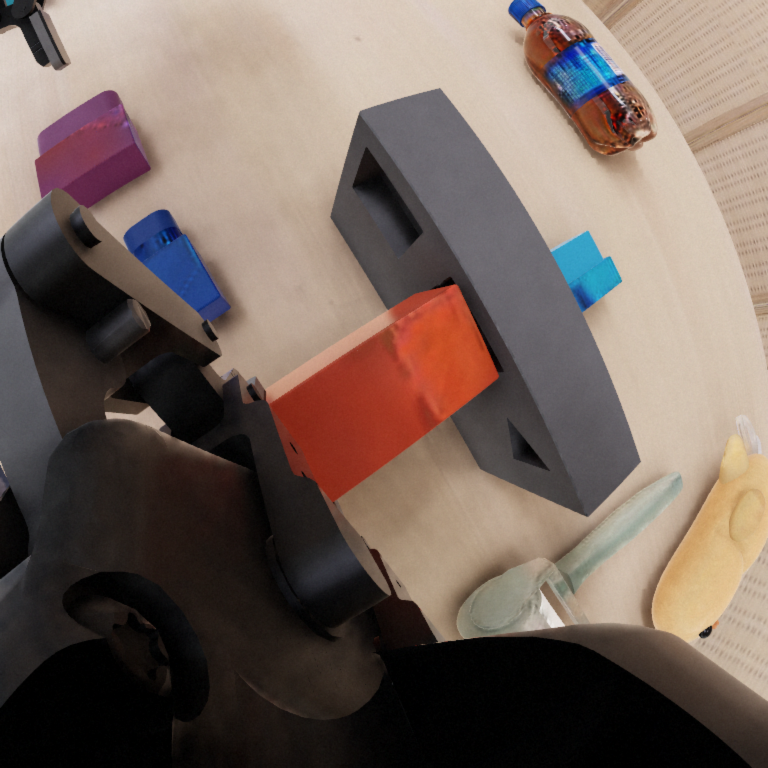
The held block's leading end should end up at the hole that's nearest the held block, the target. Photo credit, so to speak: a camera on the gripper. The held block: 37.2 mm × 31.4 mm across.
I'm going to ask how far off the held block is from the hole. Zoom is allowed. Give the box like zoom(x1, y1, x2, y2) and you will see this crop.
zoom(290, 180, 620, 510)
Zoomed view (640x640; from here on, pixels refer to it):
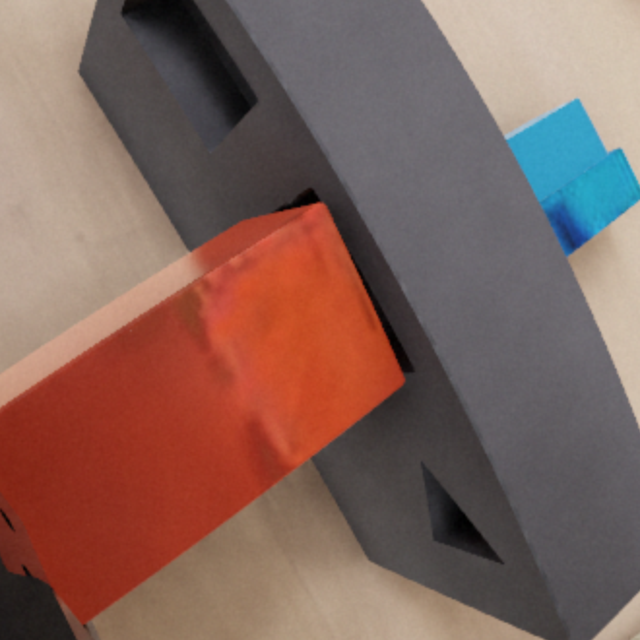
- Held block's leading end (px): (324, 293)
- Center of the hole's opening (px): (328, 291)
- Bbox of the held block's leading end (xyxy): [244, 199, 410, 381]
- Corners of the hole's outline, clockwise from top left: (253, 224), (311, 186), (416, 372), (340, 375)
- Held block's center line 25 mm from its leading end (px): (224, 362)
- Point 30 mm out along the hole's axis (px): (205, 369)
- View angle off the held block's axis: 62 deg
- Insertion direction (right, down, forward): [0.83, -0.53, 0.19]
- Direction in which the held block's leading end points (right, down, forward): [0.80, -0.55, 0.25]
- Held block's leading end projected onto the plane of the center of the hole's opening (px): (333, 288)
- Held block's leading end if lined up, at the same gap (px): (319, 296)
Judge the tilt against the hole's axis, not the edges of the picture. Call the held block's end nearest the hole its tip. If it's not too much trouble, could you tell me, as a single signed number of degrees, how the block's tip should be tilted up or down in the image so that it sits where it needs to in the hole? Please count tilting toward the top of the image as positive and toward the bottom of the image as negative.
-2°
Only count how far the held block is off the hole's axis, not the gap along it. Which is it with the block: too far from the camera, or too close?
Too close to the camera, 3 mm.
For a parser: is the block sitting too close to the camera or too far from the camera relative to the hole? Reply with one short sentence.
It is too close to the camera.
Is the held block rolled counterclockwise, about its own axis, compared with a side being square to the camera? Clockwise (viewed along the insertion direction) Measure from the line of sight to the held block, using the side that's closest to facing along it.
No
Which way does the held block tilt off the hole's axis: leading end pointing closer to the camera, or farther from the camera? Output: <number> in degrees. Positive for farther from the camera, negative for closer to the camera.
+4
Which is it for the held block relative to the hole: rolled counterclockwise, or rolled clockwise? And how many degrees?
9 deg clockwise
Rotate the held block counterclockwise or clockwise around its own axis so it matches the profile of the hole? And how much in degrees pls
9 deg counterclockwise
